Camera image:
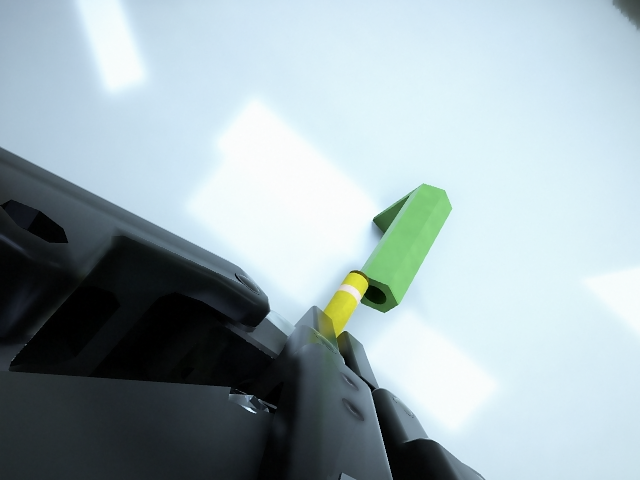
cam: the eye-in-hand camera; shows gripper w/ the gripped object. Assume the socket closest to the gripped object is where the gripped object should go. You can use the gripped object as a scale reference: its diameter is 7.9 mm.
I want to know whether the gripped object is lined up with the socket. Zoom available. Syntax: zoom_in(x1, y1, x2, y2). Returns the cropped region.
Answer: zoom_in(310, 220, 430, 340)
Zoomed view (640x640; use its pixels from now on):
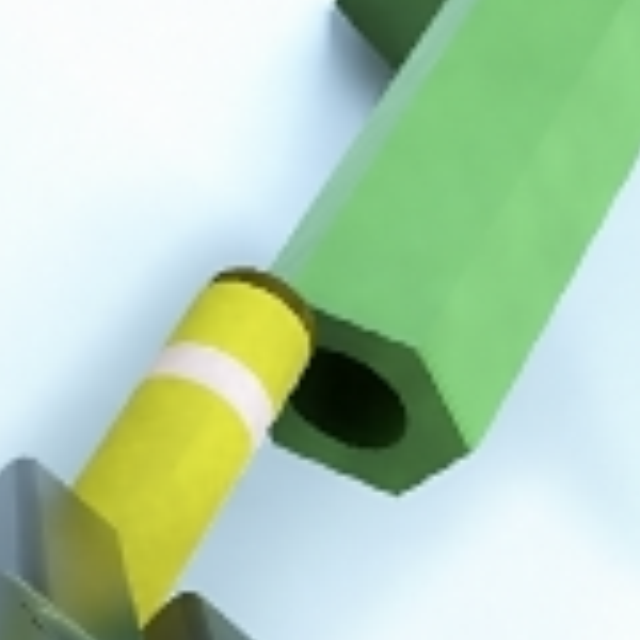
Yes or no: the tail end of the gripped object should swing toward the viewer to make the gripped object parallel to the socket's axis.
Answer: No
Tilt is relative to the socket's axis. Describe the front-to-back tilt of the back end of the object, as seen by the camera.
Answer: Leaning toward the camera
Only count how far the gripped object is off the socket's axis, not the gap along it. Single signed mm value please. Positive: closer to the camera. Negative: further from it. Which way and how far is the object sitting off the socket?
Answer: 6.7
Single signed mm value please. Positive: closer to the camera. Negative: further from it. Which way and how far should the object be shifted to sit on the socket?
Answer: -6.7
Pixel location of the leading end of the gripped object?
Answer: (263, 310)
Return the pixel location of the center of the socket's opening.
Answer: (343, 399)
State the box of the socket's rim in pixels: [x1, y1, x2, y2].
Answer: [280, 348, 407, 449]
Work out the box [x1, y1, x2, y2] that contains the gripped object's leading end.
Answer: [208, 263, 319, 356]
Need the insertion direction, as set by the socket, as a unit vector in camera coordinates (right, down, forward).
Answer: [0.49, -0.63, 0.61]
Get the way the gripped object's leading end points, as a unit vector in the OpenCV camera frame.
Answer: [0.46, -0.59, 0.66]
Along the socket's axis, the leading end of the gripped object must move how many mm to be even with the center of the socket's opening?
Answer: 2.4 mm
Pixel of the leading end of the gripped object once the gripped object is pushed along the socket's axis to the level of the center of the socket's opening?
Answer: (280, 284)
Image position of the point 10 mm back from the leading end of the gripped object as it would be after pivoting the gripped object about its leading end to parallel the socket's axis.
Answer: (188, 424)
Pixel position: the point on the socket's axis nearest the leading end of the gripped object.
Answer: (327, 425)
